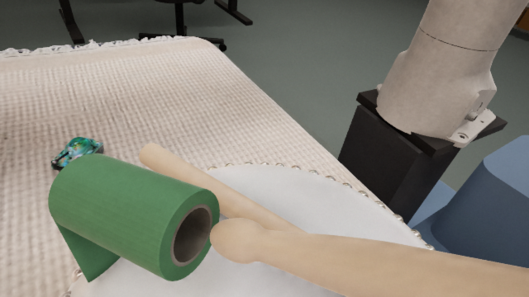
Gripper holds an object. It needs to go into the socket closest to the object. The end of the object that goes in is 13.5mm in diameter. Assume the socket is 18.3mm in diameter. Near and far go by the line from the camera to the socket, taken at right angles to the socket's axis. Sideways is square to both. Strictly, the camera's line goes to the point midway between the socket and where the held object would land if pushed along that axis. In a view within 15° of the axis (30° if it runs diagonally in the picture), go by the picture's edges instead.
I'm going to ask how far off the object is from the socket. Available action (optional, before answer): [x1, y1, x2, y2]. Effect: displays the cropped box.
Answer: [160, 57, 400, 297]
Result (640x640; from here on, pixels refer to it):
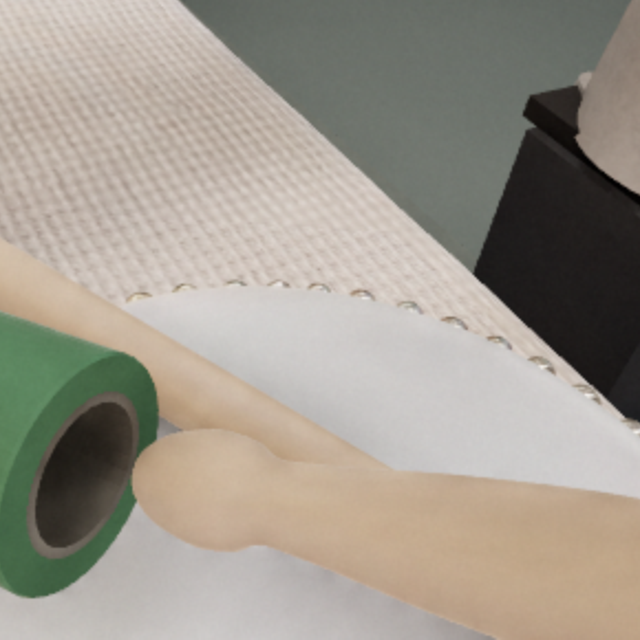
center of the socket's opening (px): [87, 473]
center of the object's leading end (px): [143, 471]
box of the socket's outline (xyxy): [35, 401, 132, 547]
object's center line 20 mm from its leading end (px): [285, 505]
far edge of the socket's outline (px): [121, 486]
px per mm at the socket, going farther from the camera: 4.2
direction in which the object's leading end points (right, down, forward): [-0.86, -0.05, 0.50]
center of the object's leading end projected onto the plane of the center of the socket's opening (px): [104, 455]
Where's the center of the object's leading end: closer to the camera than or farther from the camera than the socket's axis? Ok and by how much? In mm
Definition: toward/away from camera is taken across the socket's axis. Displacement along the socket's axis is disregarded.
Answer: 1.7 mm farther
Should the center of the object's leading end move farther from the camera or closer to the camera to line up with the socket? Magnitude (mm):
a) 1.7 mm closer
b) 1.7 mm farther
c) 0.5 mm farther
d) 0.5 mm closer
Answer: a
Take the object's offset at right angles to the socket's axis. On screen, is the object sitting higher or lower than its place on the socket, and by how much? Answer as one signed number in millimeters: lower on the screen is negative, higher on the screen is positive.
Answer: +2.7 mm
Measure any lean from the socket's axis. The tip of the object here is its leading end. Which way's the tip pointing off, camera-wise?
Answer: Away from the camera.
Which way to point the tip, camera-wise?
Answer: Toward the camera.
